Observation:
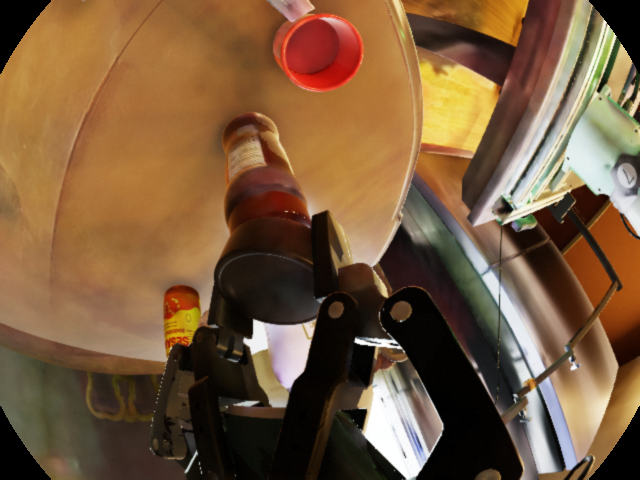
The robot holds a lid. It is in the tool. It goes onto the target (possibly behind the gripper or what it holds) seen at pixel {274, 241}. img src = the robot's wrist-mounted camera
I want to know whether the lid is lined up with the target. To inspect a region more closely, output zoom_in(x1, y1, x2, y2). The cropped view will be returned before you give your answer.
zoom_in(180, 190, 370, 380)
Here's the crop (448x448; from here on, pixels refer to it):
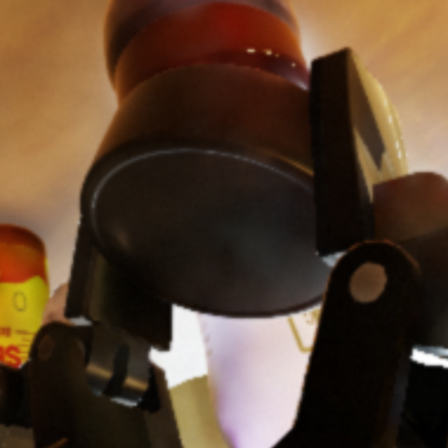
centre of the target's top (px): [223, 121]
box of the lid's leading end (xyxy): [111, 61, 365, 248]
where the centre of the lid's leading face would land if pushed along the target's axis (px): [222, 120]
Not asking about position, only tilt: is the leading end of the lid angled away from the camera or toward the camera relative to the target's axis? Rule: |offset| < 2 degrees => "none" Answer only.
away
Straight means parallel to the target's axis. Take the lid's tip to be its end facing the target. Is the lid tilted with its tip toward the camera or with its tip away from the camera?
It's tilted 15° with its tip away from the camera.
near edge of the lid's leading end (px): [220, 59]
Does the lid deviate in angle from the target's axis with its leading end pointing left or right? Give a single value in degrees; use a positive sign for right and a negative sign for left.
20
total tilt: 25 degrees
